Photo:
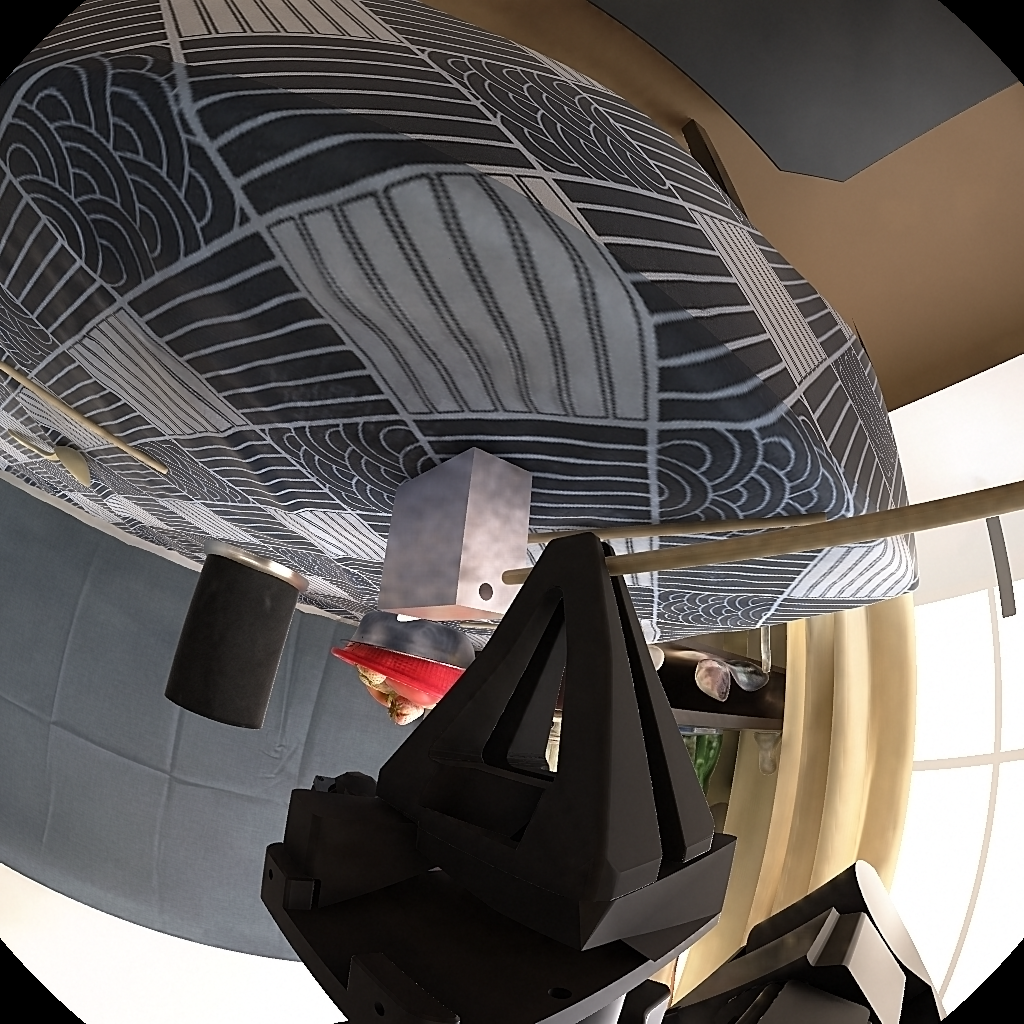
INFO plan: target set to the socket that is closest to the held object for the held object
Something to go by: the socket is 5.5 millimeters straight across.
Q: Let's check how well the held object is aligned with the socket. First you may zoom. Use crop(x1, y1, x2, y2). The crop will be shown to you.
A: crop(450, 520, 550, 620)
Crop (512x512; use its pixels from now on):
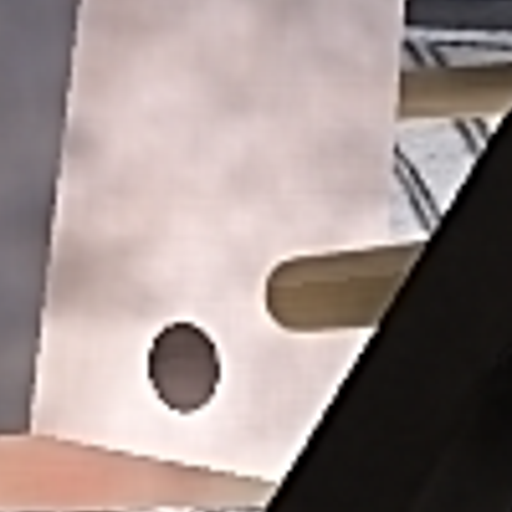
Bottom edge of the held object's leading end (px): [290, 334]
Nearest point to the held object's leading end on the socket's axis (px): [267, 357]
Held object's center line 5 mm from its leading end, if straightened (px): [344, 287]
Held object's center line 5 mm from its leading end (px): [346, 290]
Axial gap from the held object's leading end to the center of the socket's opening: 0.77 cm
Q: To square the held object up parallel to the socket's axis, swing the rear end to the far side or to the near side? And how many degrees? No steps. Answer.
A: Near side, 1 degree
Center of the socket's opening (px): [184, 367]
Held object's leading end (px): [286, 296]
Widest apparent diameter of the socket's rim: 92 px
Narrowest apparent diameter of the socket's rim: 71 px
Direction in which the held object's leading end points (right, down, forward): [-0.68, 0.17, 0.72]
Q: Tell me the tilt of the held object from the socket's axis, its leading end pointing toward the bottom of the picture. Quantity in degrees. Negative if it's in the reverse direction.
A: -2
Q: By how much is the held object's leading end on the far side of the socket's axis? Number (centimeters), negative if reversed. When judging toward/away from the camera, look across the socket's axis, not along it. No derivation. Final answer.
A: 0.20
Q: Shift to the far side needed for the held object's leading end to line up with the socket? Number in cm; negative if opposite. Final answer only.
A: -0.20
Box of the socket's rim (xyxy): [147, 321, 220, 413]
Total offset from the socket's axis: 0.39 cm
